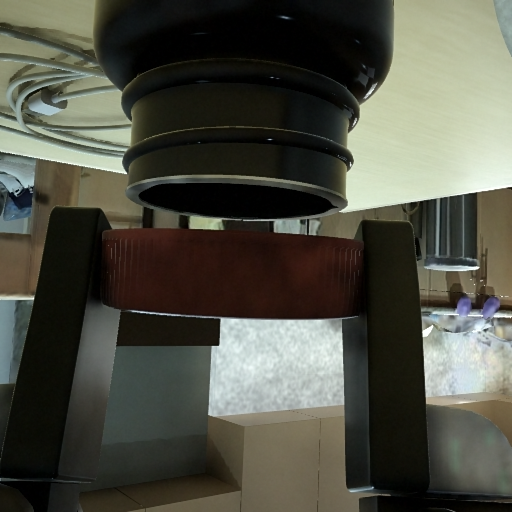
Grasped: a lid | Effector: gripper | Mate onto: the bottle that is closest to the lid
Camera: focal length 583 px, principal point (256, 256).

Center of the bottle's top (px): (236, 204)
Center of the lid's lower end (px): (236, 238)
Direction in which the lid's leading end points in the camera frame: [0.04, -1.00, 0.02]
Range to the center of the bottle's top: 9.3 cm
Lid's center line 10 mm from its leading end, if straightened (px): (233, 302)
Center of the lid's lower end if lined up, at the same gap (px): (235, 239)
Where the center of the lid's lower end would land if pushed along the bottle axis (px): (238, 203)
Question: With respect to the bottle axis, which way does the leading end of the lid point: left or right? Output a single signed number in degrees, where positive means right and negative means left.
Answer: 0
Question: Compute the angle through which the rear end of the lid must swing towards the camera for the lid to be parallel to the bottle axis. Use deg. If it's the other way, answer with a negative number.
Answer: 4
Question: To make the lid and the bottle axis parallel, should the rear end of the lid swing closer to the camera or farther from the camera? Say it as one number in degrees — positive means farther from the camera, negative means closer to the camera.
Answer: -4
